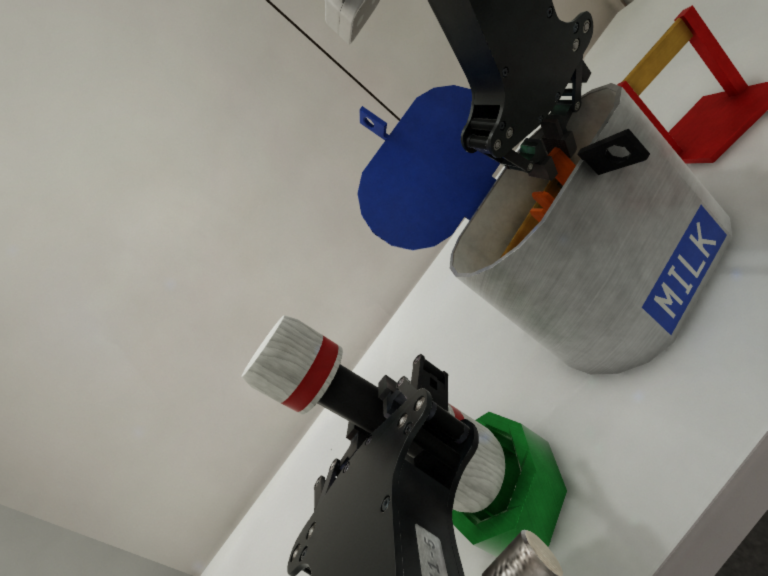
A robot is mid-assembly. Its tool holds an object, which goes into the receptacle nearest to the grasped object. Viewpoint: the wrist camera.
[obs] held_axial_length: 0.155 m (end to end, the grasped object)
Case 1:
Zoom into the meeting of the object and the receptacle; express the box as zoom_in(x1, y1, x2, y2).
zoom_in(220, 196, 600, 576)
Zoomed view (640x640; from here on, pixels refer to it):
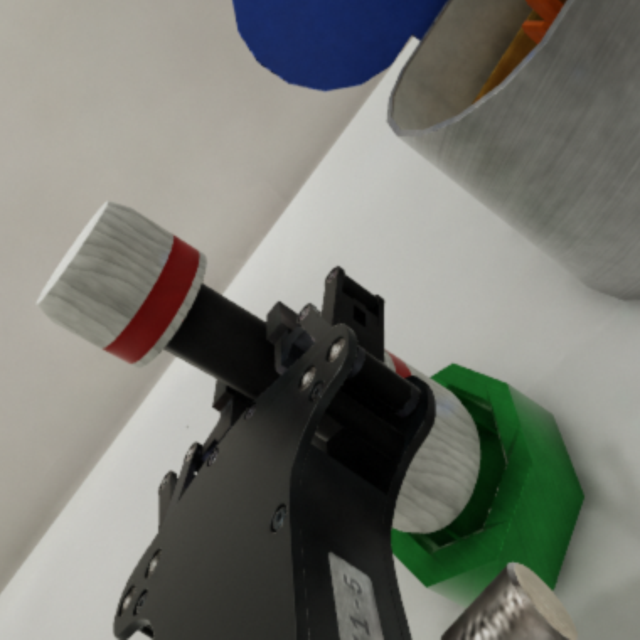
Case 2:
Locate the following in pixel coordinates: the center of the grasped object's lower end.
(428, 459)
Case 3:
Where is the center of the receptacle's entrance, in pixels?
(440, 461)
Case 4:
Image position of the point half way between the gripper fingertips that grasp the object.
(267, 355)
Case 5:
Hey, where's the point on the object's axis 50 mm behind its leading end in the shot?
(330, 402)
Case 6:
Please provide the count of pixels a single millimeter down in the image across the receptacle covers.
2.7
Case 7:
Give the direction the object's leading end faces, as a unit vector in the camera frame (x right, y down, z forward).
[0.78, 0.57, 0.27]
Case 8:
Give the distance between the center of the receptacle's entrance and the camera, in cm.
25.4 cm
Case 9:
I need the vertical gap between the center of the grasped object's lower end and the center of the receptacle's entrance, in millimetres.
9.6 mm
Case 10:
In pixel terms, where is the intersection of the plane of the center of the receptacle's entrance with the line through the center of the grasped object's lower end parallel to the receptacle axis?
(446, 470)
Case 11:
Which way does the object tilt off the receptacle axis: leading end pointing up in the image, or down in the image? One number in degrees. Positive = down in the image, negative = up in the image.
0
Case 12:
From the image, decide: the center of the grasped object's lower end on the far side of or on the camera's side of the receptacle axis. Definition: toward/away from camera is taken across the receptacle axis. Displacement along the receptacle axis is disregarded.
Camera's side
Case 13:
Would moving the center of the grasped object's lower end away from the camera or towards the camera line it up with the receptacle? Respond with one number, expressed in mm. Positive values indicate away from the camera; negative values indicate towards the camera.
4.4
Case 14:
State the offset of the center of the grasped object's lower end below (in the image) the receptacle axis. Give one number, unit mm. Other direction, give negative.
1.9
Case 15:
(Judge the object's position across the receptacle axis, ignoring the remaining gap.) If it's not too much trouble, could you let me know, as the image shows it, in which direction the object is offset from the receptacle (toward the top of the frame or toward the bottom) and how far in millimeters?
Toward the bottom of the frame, 1.9 mm
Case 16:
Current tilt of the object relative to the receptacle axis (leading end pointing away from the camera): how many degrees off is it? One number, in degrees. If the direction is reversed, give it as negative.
1
